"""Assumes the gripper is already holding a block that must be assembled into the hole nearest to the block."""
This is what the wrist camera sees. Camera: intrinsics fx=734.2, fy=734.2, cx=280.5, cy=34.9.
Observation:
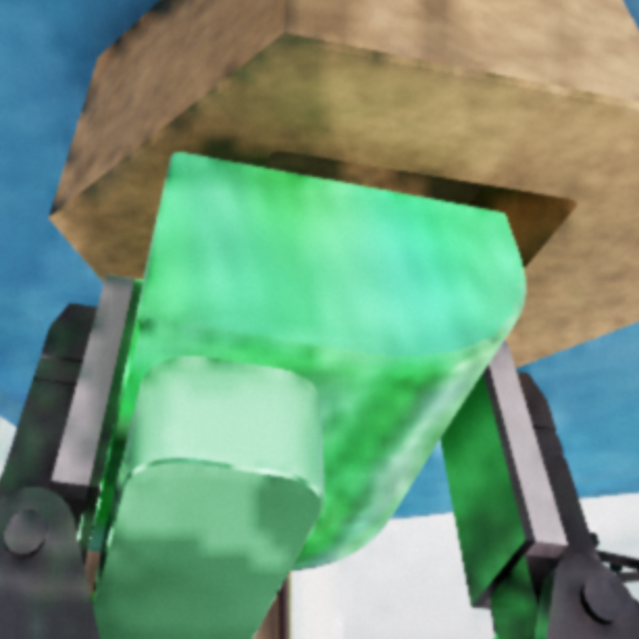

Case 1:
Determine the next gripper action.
Swing the block's back end 9 deg away from the viewer, pivoting on its leading end. Move the block 16 mm to the right and 11 mm away from the viewer. Then slide it straight in.

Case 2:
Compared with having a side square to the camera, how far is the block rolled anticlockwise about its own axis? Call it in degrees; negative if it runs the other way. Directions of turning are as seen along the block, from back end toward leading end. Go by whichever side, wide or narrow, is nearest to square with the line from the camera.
-15

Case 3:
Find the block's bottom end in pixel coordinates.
[297, 300]

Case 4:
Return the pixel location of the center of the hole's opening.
[375, 270]

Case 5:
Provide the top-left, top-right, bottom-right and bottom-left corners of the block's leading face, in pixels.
[172, 144], [509, 209], [391, 418], [121, 376]

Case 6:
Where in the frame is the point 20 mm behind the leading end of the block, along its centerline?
[299, 394]

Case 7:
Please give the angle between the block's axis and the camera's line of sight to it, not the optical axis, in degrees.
51

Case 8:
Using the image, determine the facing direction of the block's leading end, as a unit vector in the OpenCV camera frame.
[0.01, -0.52, 0.85]

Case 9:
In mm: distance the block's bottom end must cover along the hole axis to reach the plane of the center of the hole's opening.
13 mm

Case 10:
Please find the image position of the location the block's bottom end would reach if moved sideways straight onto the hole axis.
[379, 325]

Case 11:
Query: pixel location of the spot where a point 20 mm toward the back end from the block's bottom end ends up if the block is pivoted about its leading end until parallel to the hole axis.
[297, 404]

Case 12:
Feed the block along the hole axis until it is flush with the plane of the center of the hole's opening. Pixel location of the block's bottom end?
[298, 244]

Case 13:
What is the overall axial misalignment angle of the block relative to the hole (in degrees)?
9
